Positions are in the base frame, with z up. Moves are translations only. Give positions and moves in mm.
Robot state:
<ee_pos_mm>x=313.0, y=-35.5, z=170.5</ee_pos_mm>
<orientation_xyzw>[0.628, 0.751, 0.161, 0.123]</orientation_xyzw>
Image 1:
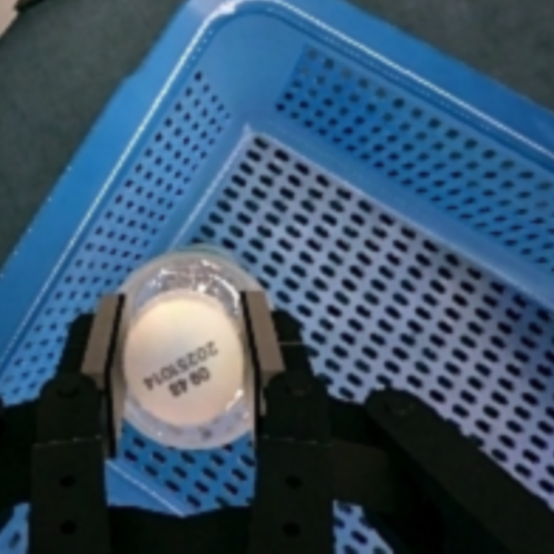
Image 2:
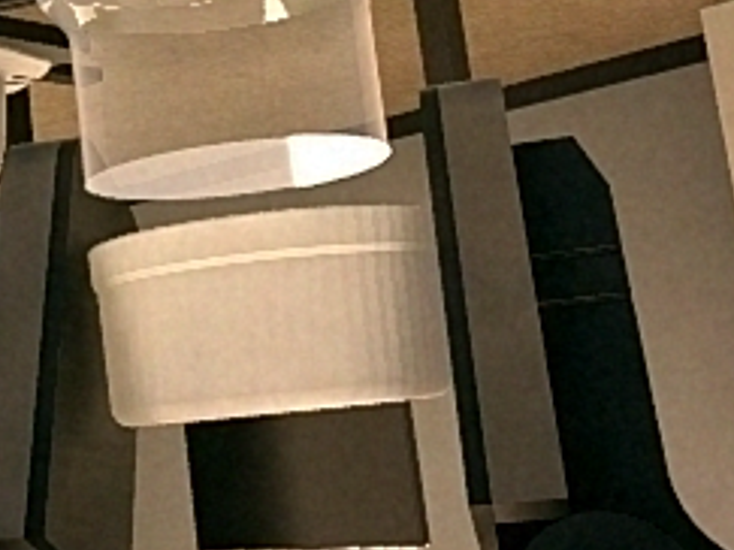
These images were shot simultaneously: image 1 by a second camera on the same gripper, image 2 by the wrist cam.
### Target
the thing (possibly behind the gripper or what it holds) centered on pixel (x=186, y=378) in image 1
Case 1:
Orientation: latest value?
[0.628, 0.751, 0.161, 0.123]
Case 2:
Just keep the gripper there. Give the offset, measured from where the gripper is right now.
x=0.0, y=0.0, z=0.0
